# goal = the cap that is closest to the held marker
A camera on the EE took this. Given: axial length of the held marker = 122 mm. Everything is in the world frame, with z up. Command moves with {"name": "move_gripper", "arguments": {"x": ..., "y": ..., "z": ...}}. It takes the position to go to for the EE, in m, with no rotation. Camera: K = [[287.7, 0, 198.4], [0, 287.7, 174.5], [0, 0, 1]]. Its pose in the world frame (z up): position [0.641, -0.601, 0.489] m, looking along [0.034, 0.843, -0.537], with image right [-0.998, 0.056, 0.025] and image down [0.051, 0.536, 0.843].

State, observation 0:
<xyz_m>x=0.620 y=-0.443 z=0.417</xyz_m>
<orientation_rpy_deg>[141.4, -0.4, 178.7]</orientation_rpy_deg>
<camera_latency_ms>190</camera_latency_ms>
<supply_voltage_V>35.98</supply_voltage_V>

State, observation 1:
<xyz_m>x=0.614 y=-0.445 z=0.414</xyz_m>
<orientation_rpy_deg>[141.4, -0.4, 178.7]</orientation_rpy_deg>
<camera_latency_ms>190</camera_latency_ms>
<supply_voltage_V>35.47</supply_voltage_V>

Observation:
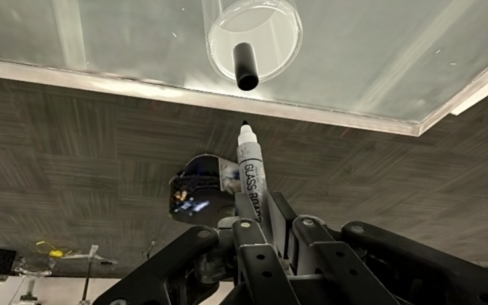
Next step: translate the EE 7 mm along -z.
{"name": "move_gripper", "arguments": {"x": 0.614, "y": -0.445, "z": 0.407}}
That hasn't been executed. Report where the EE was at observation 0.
x=0.620 y=-0.443 z=0.417
